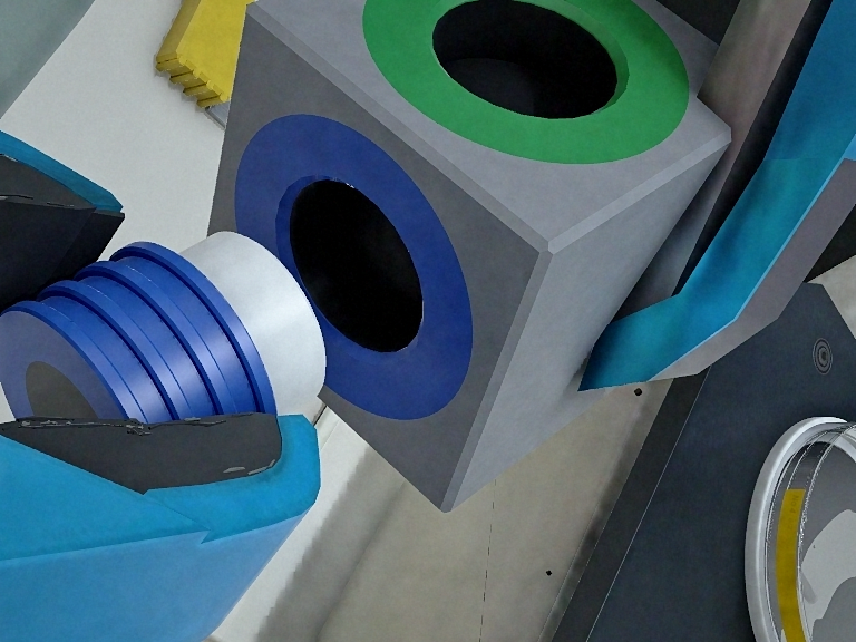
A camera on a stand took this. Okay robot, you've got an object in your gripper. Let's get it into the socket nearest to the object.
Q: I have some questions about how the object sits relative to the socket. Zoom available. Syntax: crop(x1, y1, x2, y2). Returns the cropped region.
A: crop(0, 0, 510, 510)
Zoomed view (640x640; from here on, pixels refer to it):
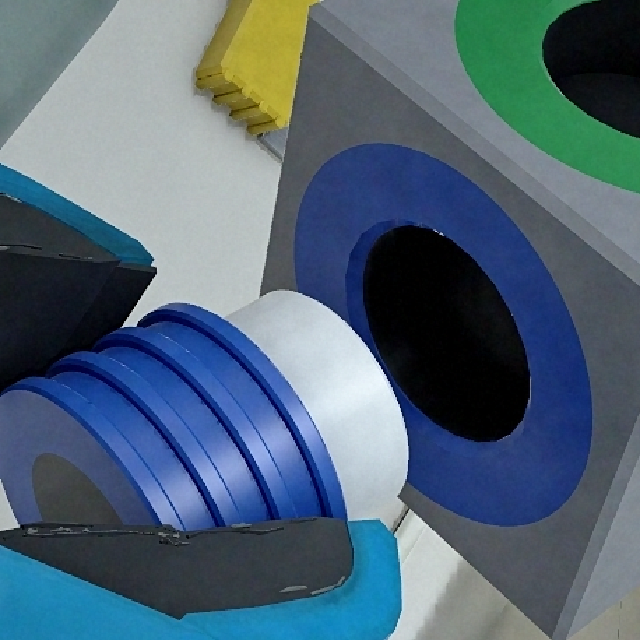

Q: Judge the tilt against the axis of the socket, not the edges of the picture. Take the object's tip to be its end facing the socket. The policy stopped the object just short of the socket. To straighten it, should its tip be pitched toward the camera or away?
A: Its tip should be pitched away from the camera.

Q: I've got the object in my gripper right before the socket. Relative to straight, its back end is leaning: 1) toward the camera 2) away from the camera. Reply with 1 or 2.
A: 2
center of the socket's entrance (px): (435, 340)
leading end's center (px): (332, 396)
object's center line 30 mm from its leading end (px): (149, 504)
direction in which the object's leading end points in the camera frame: [0.70, -0.45, 0.55]
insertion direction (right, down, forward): [0.67, -0.42, 0.61]
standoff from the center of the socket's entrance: 19 mm
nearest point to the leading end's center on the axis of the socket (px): (334, 398)
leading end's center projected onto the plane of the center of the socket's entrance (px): (432, 338)
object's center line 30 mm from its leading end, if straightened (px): (154, 498)
